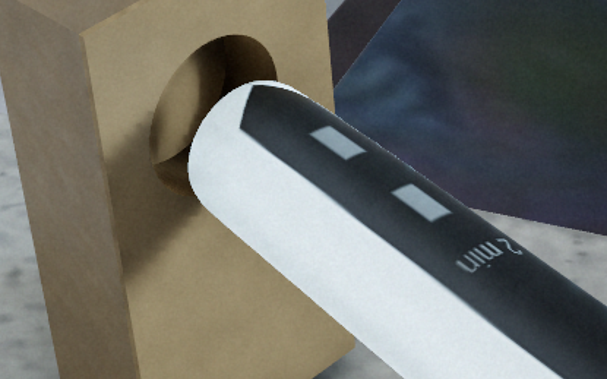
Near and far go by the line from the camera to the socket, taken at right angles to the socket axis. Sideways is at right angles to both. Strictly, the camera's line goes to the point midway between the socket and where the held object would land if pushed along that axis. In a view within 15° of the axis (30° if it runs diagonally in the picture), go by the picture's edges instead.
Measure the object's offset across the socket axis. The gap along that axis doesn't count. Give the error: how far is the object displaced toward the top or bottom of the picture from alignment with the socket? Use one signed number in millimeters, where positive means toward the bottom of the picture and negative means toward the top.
+1.5 mm
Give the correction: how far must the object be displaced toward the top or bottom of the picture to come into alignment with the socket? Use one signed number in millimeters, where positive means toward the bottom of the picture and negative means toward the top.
-1.5 mm
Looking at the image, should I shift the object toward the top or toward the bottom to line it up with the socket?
Shift it toward the top of the image.
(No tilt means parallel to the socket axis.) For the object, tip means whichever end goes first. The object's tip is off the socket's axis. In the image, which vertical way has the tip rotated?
Up
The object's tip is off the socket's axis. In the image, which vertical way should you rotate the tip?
Down
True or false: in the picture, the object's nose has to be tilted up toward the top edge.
False
